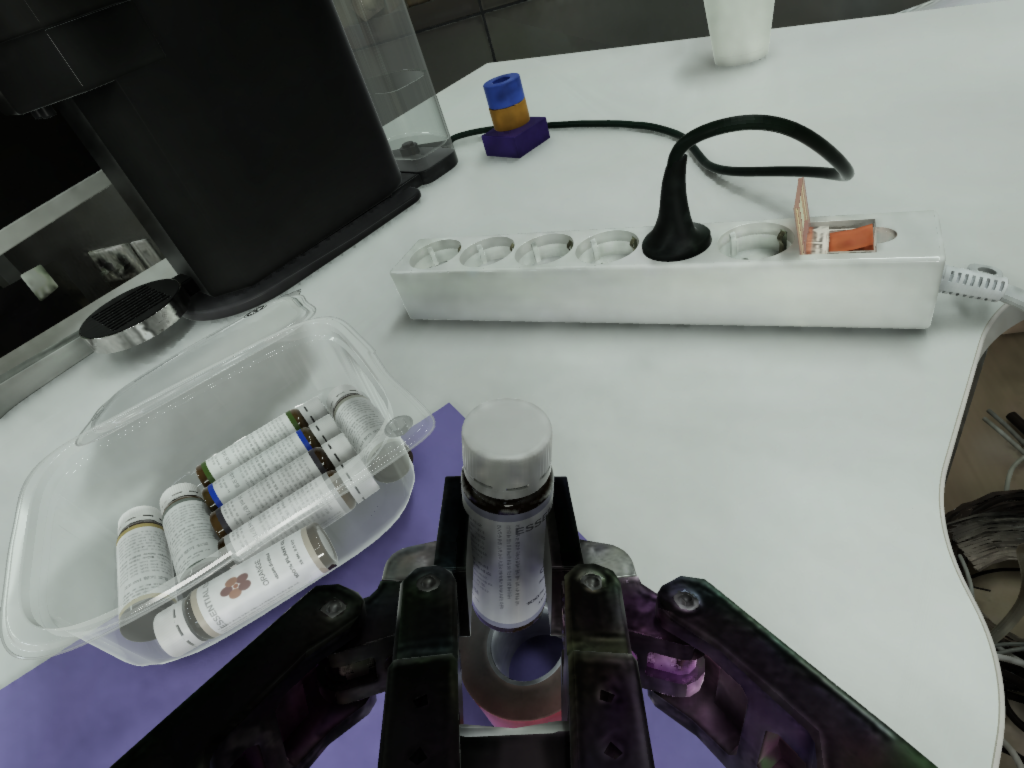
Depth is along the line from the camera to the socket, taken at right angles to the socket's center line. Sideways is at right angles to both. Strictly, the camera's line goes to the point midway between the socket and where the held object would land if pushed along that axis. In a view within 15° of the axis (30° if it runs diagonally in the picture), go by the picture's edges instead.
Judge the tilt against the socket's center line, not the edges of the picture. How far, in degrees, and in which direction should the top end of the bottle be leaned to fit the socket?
13° to the left
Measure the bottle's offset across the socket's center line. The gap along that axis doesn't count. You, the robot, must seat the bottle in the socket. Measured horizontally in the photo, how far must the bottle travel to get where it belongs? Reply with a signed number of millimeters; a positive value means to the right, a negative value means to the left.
-0.9 mm
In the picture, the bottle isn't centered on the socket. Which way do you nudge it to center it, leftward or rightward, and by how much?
Leftward, 0.9 mm
